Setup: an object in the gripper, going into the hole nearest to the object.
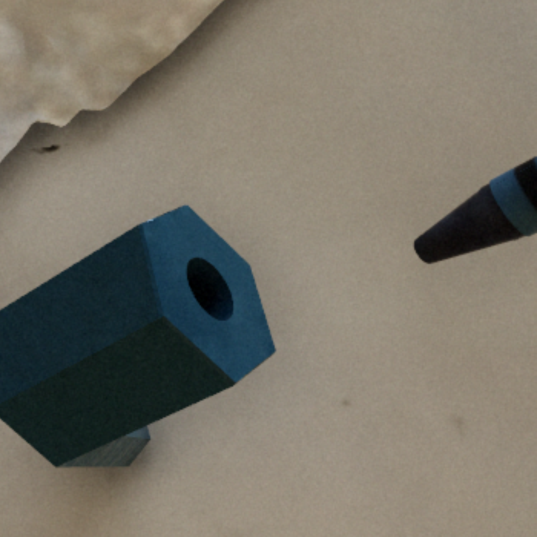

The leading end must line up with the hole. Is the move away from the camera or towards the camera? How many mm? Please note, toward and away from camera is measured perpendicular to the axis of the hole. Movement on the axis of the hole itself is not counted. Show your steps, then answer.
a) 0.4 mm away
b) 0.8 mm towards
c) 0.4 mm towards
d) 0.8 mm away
Leading end at [420, 253], hole at [210, 288]
Gap along the axis ≈ 29.2 mm
Pushed straight in, it lands at [242, 339]
Its miss has a component of 2.9 px away from the camera
Scale that way ≈ 3.44 px/mm
Offset = 2.9 / 3.44 = 0.8 mm
Final answer: b
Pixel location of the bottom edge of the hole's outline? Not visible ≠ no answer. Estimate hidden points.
[227, 319]
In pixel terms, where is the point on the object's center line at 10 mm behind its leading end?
[491, 217]
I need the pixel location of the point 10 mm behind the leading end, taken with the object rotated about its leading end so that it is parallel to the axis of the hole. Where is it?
[492, 218]
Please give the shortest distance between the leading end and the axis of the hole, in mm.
8.5
